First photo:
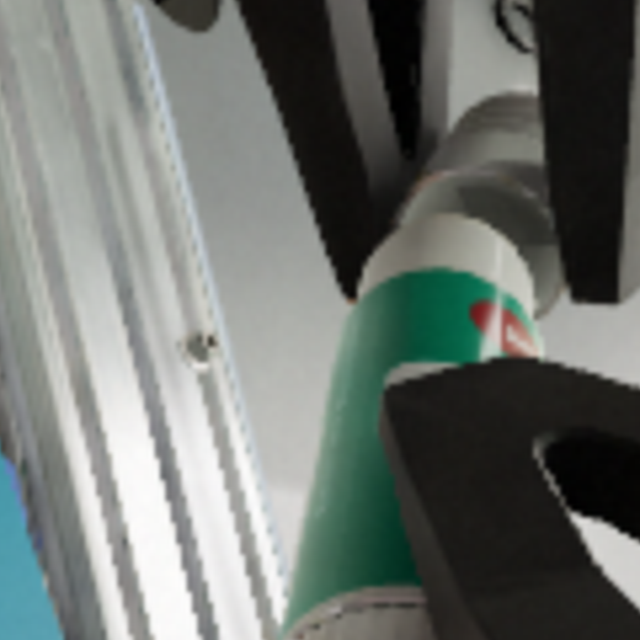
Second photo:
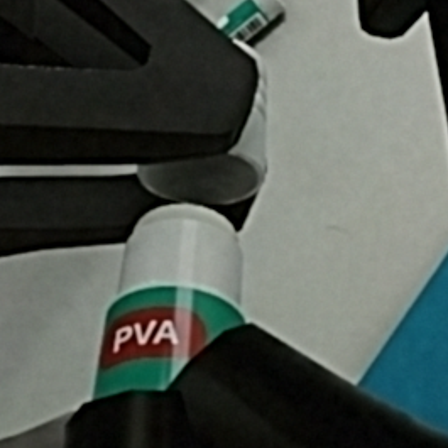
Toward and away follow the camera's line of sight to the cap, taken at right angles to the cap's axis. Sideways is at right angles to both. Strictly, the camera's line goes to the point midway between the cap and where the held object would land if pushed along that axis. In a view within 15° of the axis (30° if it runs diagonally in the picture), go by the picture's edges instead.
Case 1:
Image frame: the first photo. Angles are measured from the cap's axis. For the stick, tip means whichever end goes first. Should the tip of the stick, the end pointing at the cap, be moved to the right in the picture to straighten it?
Yes
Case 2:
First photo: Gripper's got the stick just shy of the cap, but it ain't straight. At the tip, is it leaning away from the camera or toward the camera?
Away
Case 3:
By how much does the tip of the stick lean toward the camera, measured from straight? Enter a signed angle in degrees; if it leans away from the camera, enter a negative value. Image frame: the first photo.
-9°
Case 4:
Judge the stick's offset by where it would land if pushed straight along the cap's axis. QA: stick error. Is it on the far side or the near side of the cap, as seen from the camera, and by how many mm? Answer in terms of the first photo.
Near side, 1.3 mm
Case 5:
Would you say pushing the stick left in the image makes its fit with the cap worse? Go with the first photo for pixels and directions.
Yes
